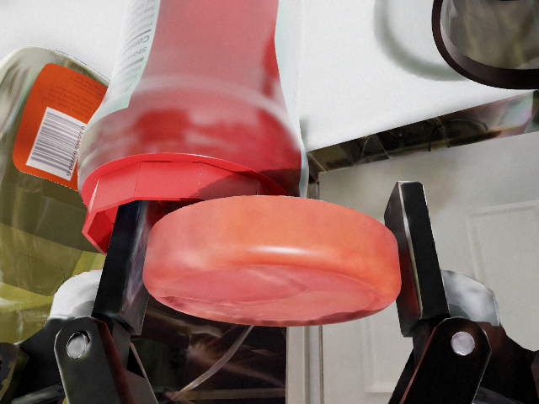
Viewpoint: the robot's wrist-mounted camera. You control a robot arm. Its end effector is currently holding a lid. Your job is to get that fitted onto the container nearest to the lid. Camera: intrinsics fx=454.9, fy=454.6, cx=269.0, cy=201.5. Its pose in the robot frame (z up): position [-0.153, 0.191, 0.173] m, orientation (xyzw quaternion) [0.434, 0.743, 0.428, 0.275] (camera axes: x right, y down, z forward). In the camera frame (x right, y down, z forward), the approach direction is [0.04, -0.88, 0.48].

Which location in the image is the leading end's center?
[272, 251]

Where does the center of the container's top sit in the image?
[187, 246]

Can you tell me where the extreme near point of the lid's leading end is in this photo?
[291, 193]

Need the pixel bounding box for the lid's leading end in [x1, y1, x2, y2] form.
[149, 192, 396, 287]

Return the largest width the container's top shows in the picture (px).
205 px

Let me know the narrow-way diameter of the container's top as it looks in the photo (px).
79 px

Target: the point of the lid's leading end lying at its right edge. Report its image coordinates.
[390, 260]

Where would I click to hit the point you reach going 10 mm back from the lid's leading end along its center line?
[271, 287]

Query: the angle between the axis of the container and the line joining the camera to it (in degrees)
68 degrees

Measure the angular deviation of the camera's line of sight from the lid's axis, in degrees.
68 degrees

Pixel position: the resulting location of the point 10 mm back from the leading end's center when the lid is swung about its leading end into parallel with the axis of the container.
[271, 287]

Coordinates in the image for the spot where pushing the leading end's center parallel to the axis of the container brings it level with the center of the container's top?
[273, 237]

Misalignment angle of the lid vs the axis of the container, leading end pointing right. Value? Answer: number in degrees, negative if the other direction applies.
0

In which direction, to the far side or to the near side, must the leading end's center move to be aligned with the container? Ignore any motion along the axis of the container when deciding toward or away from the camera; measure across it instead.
far side

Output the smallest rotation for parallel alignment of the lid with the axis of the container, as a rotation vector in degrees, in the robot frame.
[1, -1, 0]

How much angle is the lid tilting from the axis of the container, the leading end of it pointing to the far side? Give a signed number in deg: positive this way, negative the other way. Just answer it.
-1

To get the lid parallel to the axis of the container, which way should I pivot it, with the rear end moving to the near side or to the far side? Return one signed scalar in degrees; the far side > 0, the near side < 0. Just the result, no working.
-1

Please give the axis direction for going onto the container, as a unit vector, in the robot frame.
[0.00, 0.00, -1.00]

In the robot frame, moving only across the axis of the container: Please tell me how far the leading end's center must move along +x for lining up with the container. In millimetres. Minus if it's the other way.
19.0

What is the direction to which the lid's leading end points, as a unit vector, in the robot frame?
[-0.02, -0.01, -1.00]
